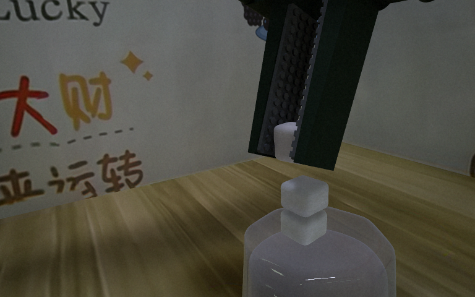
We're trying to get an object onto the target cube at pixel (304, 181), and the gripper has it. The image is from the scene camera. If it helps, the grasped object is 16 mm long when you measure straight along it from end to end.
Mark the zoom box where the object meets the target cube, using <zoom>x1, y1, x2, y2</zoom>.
<zoom>250, 110, 350, 210</zoom>
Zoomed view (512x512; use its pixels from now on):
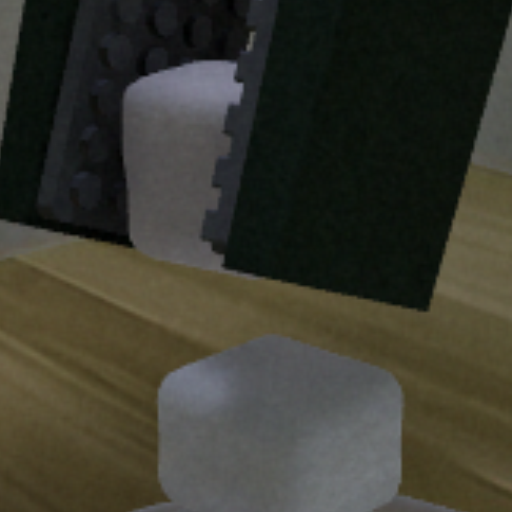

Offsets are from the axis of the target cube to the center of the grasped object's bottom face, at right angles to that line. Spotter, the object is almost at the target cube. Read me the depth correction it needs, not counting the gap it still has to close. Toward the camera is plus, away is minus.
+5.3 mm

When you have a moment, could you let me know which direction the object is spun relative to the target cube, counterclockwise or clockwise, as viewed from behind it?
Counterclockwise

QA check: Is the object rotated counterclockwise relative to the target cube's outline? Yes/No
Yes
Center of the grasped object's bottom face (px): (235, 256)
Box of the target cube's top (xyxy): [153, 323, 405, 419]
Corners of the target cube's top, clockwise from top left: (153, 368), (273, 323), (405, 367), (283, 419)
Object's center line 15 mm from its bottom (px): (228, 88)
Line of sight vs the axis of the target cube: 68°
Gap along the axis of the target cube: 8.3 mm
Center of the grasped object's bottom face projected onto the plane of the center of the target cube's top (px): (237, 344)
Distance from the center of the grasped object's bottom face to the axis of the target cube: 6.4 mm
